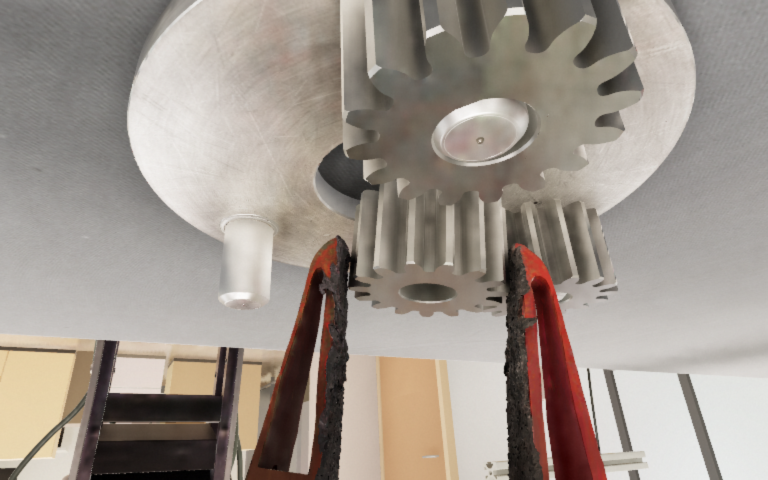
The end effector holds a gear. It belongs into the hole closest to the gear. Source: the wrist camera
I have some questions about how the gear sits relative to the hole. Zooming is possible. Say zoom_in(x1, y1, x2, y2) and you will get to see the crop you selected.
zoom_in(220, 20, 590, 390)
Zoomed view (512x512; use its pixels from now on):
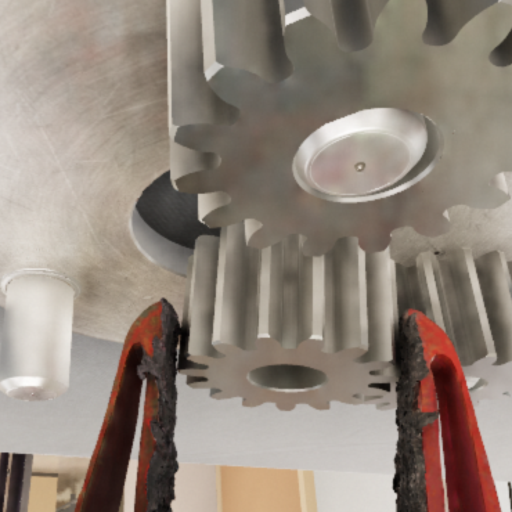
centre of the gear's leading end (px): (289, 265)
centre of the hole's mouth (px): (260, 227)
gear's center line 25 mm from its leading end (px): (287, 378)
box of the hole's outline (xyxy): [131, 145, 389, 284]
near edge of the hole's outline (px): (249, 145)
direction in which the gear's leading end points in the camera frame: [0.06, -0.90, 0.43]
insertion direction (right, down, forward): [-0.05, -0.91, 0.42]
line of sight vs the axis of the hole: 58 degrees
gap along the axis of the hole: 4 mm
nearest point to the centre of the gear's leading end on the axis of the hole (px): (261, 244)
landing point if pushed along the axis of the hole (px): (288, 248)
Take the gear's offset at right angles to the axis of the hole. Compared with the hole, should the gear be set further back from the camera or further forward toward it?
Further forward
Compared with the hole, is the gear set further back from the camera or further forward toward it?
Further back
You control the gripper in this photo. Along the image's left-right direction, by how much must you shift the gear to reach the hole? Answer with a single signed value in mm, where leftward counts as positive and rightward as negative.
+5 mm
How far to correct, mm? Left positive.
5 mm
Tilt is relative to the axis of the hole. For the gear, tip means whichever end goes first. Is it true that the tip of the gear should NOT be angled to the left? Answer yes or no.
no
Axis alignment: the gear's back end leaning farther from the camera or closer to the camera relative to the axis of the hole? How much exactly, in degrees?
closer, 2 degrees
